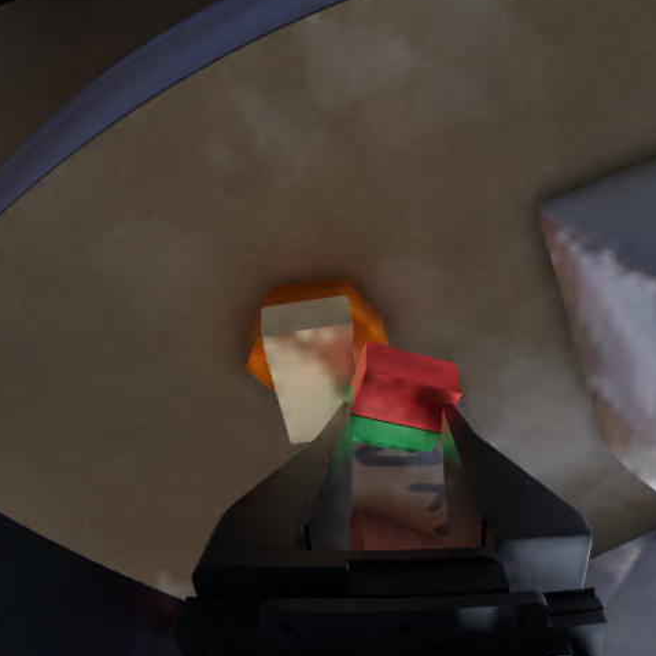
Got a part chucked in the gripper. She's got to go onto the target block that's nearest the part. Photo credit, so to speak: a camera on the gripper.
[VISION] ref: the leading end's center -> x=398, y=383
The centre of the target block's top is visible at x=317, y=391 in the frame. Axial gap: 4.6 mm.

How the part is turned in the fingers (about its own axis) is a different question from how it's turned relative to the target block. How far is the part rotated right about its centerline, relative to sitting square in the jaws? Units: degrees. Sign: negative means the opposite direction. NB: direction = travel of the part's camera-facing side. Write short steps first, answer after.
Across its leading end, its midline runs from x=354, y=373 to x=441, y=393
Square in the fingers, that would run from x=352, y=385 to x=444, y=381
So it's rolled about 20° right
Answer: 20
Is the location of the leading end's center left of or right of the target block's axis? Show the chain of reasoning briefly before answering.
Leading end at x=398, y=383, target block at x=317, y=391
Gap along the axis ≈ 4.6 mm
Pushed straight on, it lands at x=396, y=373
Its miss has a component of 81.0 px right
Scale that way ≈ 2.88 px/mm
Offset = 81.0 / 2.88 = 28.1 mm
Answer: Right
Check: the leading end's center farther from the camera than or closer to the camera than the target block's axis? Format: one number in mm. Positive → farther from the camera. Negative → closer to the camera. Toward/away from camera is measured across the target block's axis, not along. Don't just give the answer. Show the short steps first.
Leading end at x=398, y=383, target block at x=317, y=391
Gap along the axis ≈ 4.6 mm
Pushed straight on, it lands at x=396, y=373
Its miss has a component of 3.3 px closer to the camera
Scale that way ≈ 1.93 px/mm
Offset = 3.3 / 1.93 = 1.7 mm
Answer: -1.7
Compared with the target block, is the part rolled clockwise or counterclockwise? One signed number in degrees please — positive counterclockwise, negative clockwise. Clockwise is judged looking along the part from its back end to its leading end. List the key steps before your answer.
Across its leading end, its midline runs from x=354, y=373 to x=441, y=393
Matched to the target block, that would run from x=352, y=385 to x=444, y=381
So it's rolled about 20° clockwise
Answer: -20
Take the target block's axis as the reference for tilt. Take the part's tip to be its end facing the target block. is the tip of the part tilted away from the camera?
yes
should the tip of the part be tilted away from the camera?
no
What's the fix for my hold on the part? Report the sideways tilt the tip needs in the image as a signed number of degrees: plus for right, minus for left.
-8°
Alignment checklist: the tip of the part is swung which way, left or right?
right
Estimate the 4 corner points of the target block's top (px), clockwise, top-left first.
x=259, y=336, x=352, y=323, x=363, y=434, x=290, y=445
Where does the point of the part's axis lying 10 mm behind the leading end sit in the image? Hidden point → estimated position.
x=399, y=402
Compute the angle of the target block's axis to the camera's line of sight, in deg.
48
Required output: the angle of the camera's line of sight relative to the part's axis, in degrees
39
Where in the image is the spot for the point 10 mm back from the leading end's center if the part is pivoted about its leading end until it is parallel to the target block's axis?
x=404, y=405
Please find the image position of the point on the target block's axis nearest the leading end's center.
x=318, y=401
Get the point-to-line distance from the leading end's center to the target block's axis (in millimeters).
28.2
